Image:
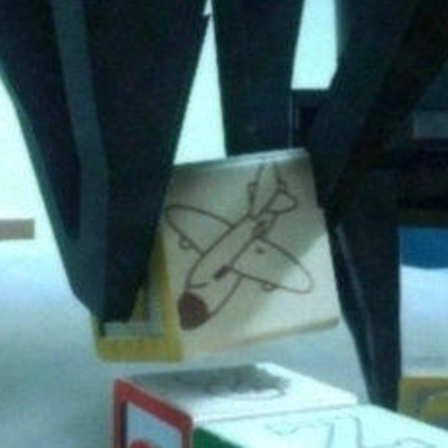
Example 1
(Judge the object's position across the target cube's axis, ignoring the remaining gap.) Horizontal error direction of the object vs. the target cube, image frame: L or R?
L
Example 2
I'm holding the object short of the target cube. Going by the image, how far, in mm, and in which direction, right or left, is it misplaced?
2.8 mm, left
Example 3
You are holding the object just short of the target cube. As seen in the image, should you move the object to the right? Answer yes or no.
Yes
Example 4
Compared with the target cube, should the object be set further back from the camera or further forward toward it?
Further forward
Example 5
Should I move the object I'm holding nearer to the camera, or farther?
I should move it nearer.
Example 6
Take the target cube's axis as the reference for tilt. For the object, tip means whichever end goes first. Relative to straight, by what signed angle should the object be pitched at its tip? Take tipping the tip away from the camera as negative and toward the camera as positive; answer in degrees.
-5.6°
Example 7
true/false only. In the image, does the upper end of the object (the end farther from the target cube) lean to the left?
true
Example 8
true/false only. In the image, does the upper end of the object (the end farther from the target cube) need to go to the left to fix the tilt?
false
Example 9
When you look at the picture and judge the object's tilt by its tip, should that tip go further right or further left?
The tip should go further left.
